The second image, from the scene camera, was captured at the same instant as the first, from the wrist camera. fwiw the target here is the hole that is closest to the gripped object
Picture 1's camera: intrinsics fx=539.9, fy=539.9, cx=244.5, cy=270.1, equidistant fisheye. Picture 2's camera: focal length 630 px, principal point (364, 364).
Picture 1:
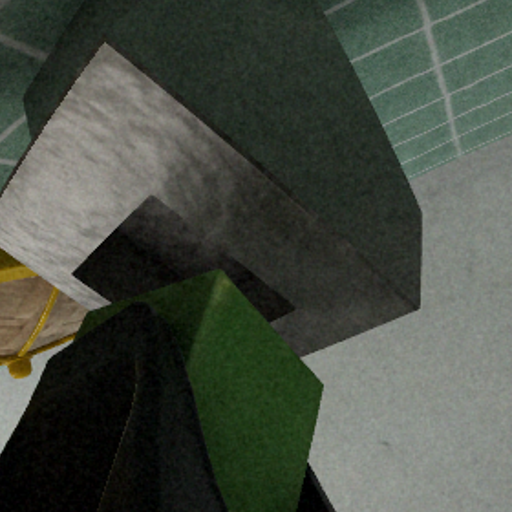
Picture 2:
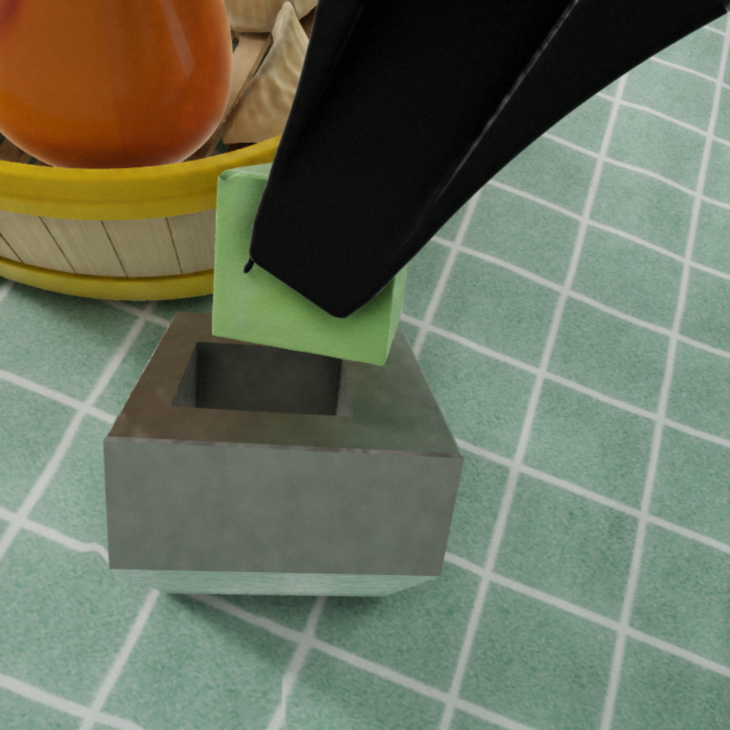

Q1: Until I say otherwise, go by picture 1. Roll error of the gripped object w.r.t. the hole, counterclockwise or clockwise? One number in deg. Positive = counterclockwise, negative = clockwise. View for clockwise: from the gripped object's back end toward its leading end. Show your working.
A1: Across its leading end, its midline runs from (145, 288) to (253, 394)
Matched to the hole, that would run from (131, 294) to (268, 391)
So it's rolled about 14° clockwise
Answer: -14
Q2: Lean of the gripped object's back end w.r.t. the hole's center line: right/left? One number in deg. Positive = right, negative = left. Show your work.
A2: Leading end at (203, 346)
10 mm back along its center line: (187, 390)
If it were straight, that would be at (188, 391)
The difference has a component of 0.8 px left
At about 5.59 px/mm, that's 0.8 / 5.59 = 0.1 mm
Its back end leans asin(0.1 / 10) = 1° that way, so its leading end points right
Answer: -1
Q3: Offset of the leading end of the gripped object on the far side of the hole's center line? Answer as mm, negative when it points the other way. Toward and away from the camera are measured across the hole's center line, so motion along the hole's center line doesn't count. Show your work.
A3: Picture 1: leading end at (203, 346), hole at (175, 290)
Picture 2: leading end at (315, 327), hole at (267, 375)
Let g be the gap along the axis, d the offset away from picture 1's camera, and s the offset to the right in picture 1
s ≈ 9.4 mm
In picture 1 it looks 7.8 mm out along the axis: 0.81 g + 0.58 d - 0.03 s = 7.8
In picture 2 it looks 9.7 mm across the axis (right is positive): -0.92 d + 0.4 s = 9.7
Solving: g = 14.6 mm, d = -6.5 mm
Answer: -6.5
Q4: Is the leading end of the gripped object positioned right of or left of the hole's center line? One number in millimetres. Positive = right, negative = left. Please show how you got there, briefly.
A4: Leading end at (203, 346), hole at (175, 290)
Gap along the axis ≈ 14.5 mm
Pushed straight in, it lands at (223, 289)
Its miss has a component of 44.9 px right
Scale that way ≈ 4.79 px/mm
Offset = 44.9 / 4.79 = 9.4 mm
Answer: 9.4
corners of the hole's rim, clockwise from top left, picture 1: (68, 273), (151, 193), (299, 308), (193, 358)
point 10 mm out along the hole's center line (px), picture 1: (159, 327)
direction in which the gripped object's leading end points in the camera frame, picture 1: [0.25, -0.71, 0.65]
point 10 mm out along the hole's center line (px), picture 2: (270, 334)
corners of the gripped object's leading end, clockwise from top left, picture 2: (210, 339), (262, 297), (400, 318), (385, 367)
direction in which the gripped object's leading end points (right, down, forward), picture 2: [-0.12, 0.93, 0.35]
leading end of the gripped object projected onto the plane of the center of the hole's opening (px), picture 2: (310, 388)
